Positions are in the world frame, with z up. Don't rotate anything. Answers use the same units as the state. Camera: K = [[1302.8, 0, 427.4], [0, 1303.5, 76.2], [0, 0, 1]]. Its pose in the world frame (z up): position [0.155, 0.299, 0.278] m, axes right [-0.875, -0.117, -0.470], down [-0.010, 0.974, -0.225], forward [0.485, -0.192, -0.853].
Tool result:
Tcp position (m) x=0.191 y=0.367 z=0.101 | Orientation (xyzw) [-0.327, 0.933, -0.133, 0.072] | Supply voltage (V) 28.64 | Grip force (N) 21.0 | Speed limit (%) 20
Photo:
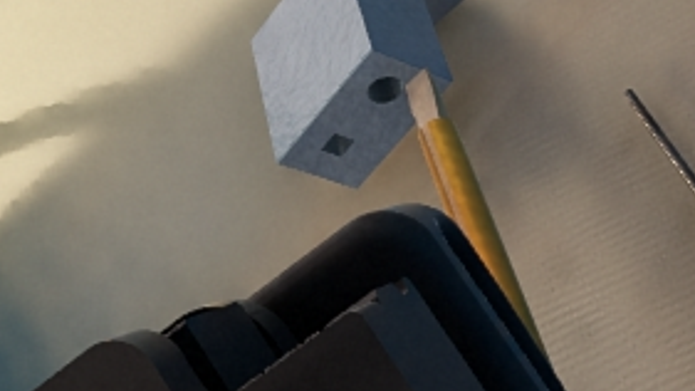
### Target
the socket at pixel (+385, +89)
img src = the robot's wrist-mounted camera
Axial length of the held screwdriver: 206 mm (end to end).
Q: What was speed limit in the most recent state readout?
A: 20%
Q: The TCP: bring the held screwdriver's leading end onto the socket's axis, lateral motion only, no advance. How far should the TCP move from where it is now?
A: x=0.006 y=0.004 z=0.000
